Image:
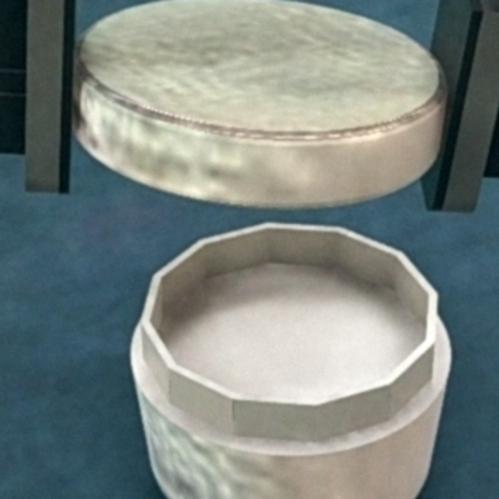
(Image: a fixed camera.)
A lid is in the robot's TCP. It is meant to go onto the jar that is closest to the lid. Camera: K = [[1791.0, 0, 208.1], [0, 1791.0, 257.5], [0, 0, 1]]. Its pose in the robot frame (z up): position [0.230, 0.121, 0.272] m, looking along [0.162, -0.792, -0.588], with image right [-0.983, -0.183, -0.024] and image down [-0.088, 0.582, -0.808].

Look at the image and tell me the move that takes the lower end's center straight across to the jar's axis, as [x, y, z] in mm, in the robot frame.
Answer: [-4.6, -7.0, 0.0]
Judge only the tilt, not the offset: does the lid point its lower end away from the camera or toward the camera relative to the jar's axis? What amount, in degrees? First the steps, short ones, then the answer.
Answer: Lower end at (254, 129)
10 mm back along its center line: (259, 68)
If it were straight, that would be at (253, 72)
The difference has a component of 4.9 px away from the camera
At about 3.38 px/mm, that's 4.9 / 3.38 = 1.4 mm
Its upper end leans asin(1.4 / 10) = 8° that way, so its lower end points toward the camera
Answer: Toward, 8°
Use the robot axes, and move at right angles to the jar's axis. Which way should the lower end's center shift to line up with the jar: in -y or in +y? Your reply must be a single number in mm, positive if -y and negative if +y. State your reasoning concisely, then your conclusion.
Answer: Move right ≈ 5.6 mm, along [-0.99, -0.16, 0.00]
Move away from the camera ≈ 6.2 mm, along [0.16, -0.99, 0.00]
y: 5.6 × -0.16 + 6.2 × -0.99 = -7.0 mm
Answer: 7.0
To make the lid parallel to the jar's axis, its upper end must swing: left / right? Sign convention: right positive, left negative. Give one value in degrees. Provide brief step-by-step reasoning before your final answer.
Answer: Lower end at (254, 129)
10 mm back along its center line: (259, 68)
If it were straight, that would be at (253, 72)
The difference has a component of 6.2 px right
At about 6.7 px/mm, that's 6.2 / 6.7 = 0.9 mm
Its upper end leans asin(0.9 / 10) = 5° that way, so its lower end points left
Answer: -5
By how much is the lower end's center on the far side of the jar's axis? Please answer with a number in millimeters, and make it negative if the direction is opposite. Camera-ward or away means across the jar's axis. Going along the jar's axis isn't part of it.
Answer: -6.2
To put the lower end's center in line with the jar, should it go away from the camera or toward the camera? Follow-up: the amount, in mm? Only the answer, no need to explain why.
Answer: Away, 6.2 mm
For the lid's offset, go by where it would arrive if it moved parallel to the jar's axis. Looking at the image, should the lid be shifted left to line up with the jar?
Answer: No
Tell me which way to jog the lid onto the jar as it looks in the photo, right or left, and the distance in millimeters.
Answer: Right, 5.6 millimeters
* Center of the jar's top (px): (289, 308)
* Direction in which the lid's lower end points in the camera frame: [-0.07, 0.88, 0.47]
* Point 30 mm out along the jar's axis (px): (290, 157)
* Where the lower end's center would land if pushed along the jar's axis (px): (256, 330)
